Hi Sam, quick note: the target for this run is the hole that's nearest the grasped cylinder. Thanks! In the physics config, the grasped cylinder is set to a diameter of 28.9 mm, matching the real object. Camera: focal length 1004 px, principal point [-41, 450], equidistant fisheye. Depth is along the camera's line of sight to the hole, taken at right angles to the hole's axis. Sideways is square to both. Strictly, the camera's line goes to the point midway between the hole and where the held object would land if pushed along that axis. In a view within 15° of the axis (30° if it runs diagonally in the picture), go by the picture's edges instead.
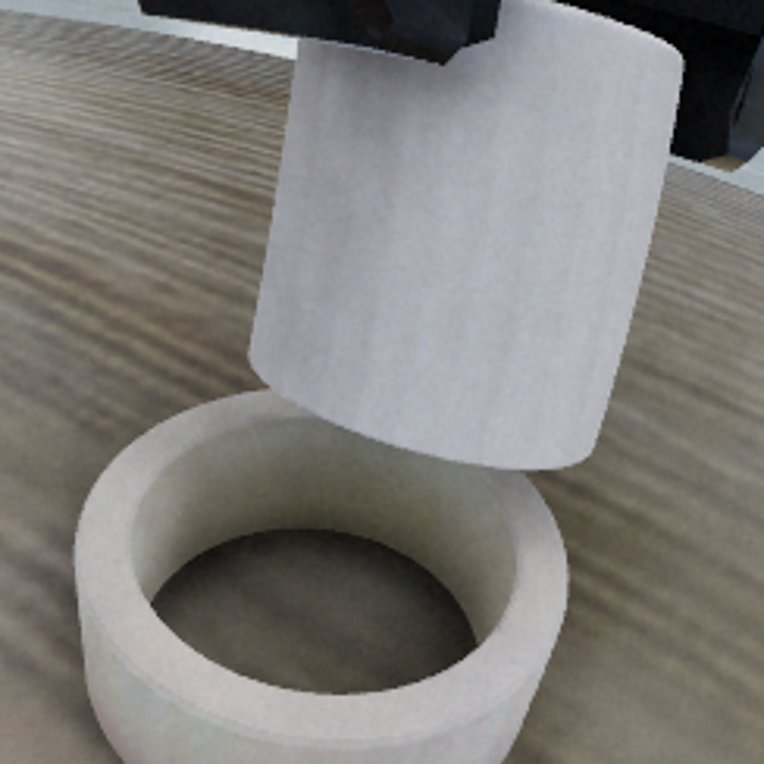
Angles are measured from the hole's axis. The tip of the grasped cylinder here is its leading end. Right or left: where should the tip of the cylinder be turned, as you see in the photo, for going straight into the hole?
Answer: right
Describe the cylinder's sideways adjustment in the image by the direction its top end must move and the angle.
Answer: Left, 6°
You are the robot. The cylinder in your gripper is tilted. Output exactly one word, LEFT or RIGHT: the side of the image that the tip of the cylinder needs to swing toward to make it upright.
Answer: RIGHT
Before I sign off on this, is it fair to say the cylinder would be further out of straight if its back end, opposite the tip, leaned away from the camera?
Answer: Yes
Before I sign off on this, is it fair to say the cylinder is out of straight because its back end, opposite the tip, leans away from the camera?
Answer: Yes
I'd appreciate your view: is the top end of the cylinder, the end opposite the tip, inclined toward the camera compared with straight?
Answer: No
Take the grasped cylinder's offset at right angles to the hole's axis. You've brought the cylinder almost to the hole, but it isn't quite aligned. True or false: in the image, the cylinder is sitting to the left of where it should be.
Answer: False
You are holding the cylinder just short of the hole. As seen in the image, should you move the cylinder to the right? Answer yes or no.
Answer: No
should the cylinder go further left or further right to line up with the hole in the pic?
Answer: further left
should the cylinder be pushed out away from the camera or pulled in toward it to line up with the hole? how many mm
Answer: pulled in toward the camera, 7.3 mm
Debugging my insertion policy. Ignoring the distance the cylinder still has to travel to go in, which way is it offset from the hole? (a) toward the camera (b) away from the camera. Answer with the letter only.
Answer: b
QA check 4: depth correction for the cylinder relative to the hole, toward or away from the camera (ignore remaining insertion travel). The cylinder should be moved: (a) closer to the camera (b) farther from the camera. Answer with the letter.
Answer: a
